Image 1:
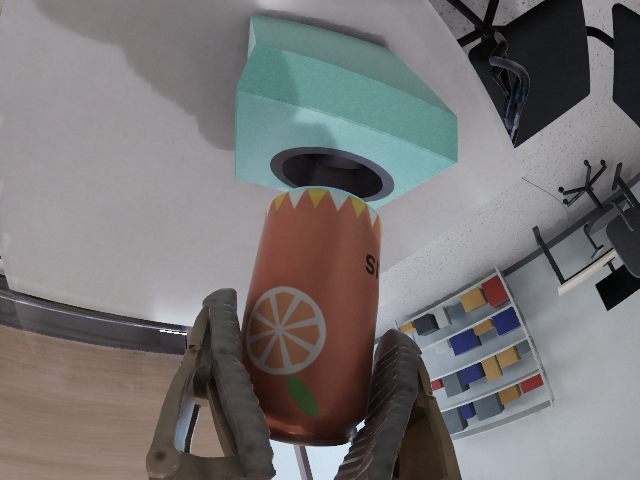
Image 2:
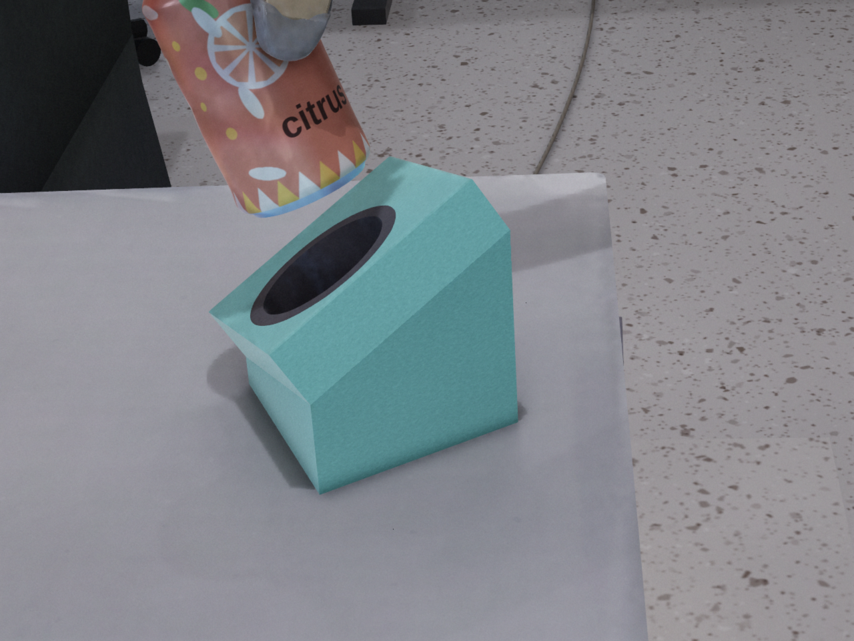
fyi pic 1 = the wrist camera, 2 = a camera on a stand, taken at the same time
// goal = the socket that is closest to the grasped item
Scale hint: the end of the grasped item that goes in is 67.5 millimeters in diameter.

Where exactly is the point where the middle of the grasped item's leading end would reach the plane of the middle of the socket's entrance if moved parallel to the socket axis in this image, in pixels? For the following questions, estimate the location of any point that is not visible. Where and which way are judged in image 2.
[348, 238]
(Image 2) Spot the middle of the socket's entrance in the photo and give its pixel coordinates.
[322, 264]
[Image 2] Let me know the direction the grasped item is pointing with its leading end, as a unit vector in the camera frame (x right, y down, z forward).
[0.40, 0.86, 0.31]
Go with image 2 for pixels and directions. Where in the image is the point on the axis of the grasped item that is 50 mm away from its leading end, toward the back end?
[264, 93]
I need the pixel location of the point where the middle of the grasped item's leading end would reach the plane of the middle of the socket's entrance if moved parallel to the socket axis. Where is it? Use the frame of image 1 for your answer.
[333, 167]
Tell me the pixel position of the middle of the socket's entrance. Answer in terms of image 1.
[331, 179]
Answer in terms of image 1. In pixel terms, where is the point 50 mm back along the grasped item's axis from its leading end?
[312, 296]
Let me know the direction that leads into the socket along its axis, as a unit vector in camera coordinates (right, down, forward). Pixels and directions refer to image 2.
[0.58, 0.74, 0.35]
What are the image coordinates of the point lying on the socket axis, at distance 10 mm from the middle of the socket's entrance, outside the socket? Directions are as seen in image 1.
[328, 192]
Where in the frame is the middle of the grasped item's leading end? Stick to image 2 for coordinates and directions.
[310, 191]
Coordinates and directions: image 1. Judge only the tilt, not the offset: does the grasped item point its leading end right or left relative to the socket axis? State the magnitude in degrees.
Left, 3 deg
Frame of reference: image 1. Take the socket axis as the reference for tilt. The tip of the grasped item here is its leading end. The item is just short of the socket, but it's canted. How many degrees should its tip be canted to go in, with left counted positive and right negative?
-3°
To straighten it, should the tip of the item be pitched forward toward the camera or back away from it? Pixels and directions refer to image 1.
The tip should be pitched forward toward the camera.
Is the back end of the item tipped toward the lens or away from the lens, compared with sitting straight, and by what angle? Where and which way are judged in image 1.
Toward the lens, 12°
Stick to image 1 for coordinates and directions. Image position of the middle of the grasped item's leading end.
[324, 212]
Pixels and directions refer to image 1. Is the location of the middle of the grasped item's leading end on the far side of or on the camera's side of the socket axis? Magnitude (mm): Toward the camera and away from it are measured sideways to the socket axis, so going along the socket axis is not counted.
Camera's side, 18.2 mm
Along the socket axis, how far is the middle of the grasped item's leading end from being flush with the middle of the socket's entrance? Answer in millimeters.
29.4 mm
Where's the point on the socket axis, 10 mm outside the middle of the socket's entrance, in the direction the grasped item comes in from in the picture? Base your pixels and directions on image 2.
[309, 248]
